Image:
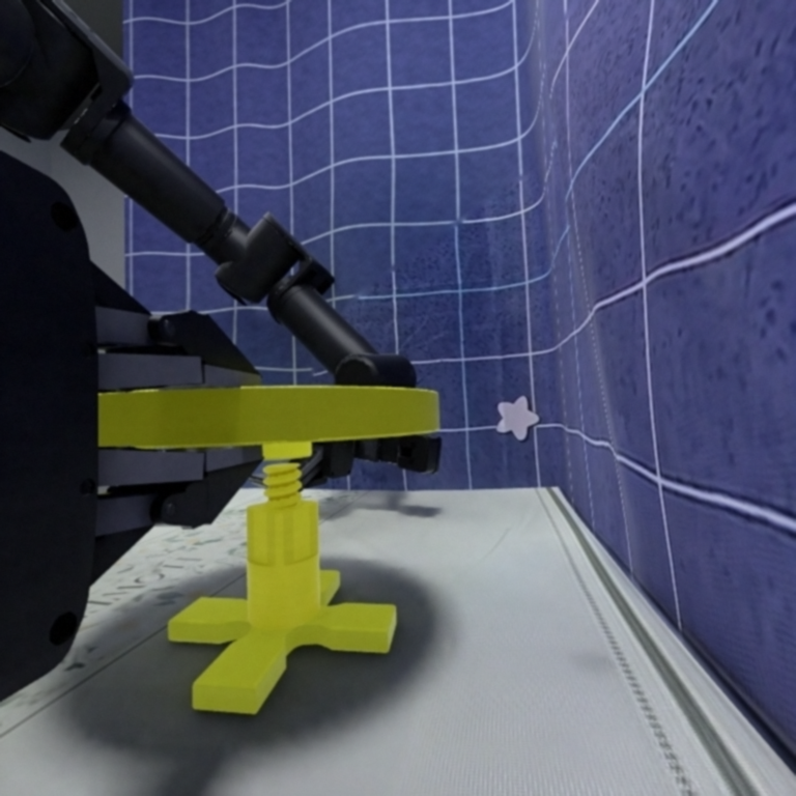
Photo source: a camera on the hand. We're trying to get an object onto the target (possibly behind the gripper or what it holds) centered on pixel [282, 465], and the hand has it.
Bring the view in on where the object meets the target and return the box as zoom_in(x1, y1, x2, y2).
zoom_in(210, 380, 340, 510)
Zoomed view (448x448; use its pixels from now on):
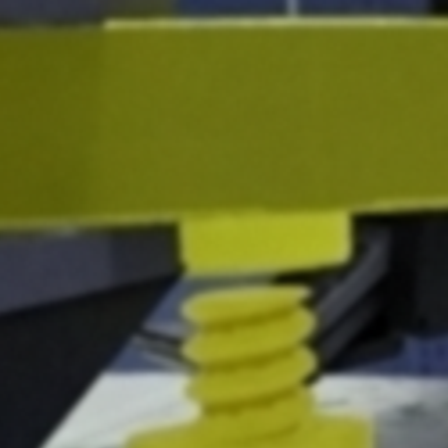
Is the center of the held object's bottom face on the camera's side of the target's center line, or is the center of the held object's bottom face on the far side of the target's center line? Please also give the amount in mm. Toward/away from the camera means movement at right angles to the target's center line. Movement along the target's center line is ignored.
Unclear from this view: probably between 7 mm to the camera's side and 14 mm to the far side. I'd look again from closer, or from another side.
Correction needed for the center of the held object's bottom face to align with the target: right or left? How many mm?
4 mm right
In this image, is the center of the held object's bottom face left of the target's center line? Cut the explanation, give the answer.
yes
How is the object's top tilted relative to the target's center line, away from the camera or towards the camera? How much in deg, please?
1 degree away
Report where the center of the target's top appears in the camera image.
(248, 294)
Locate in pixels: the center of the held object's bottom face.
(226, 264)
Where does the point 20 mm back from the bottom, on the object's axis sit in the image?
(223, 147)
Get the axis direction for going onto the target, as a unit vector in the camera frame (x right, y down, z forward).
[0.03, 1.00, -0.03]
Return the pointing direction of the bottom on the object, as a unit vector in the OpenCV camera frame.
[0.03, 1.00, -0.05]
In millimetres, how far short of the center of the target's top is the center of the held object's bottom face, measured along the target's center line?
5 mm
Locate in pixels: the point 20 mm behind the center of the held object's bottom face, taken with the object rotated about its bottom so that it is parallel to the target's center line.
(224, 147)
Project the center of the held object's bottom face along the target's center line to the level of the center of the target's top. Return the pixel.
(226, 297)
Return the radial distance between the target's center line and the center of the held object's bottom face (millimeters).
4
